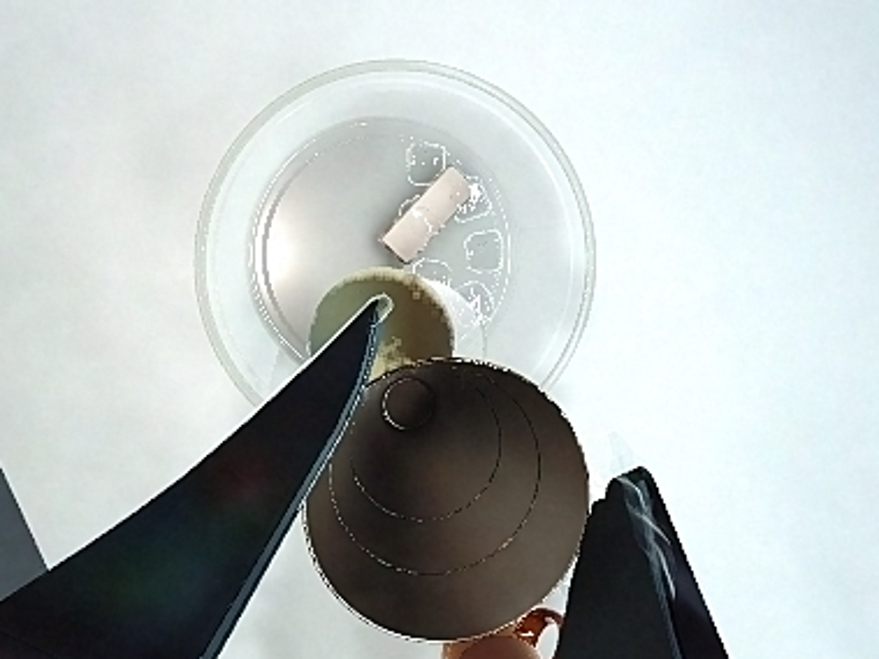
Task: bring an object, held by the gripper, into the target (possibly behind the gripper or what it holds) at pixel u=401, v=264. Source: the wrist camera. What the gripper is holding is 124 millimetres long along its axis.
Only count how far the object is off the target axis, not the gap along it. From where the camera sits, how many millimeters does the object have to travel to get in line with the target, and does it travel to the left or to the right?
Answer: 8 mm, to the right
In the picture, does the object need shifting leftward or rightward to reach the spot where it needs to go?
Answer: It needs shifting rightward.
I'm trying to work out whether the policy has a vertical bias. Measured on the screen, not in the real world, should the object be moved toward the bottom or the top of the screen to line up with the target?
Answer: Top
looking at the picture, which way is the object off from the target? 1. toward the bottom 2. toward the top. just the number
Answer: 1
